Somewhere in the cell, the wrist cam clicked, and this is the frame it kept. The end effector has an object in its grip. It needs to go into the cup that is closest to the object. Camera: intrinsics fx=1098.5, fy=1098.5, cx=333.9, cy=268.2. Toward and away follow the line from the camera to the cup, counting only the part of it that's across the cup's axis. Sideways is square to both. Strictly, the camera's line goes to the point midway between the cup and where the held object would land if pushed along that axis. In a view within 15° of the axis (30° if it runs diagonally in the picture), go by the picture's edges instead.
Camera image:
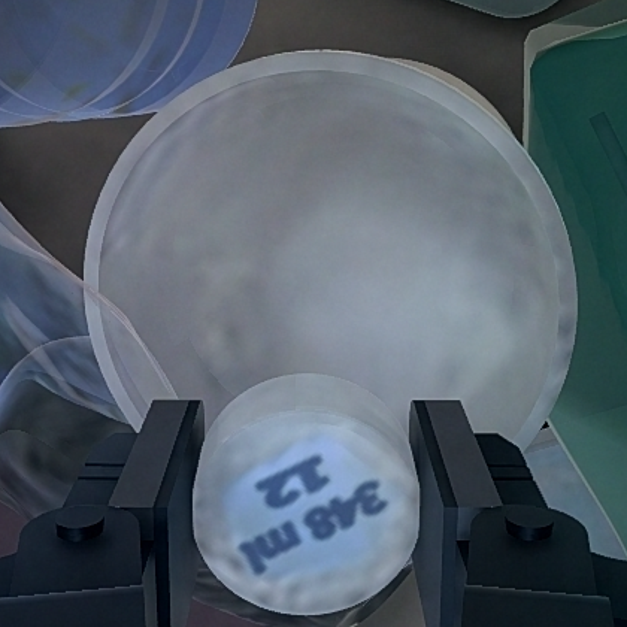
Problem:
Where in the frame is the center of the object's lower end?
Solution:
(306, 471)
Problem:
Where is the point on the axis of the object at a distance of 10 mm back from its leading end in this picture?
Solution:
(306, 505)
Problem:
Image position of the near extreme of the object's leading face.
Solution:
(352, 380)
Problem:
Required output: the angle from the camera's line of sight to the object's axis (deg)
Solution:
26°
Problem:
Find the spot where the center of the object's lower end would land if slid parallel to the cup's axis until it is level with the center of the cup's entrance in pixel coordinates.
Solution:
(322, 434)
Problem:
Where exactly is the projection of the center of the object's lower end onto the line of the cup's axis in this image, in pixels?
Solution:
(304, 334)
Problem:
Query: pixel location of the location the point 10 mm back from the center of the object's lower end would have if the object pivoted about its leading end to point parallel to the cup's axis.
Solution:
(292, 503)
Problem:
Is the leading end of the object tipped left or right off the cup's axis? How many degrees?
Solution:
Left, 11°
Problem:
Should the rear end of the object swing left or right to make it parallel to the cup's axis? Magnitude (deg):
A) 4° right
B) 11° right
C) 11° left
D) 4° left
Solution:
C
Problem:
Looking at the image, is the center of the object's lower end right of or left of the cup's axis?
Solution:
Right
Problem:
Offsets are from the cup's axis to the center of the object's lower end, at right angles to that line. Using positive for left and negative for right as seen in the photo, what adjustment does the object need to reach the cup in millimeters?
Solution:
+9 mm
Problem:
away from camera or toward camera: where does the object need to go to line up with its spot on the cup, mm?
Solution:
toward camera, 18 mm
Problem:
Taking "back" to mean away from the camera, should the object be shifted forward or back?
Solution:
forward
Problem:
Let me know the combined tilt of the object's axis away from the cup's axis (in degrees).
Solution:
11°
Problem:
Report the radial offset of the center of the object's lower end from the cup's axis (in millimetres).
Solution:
21 mm
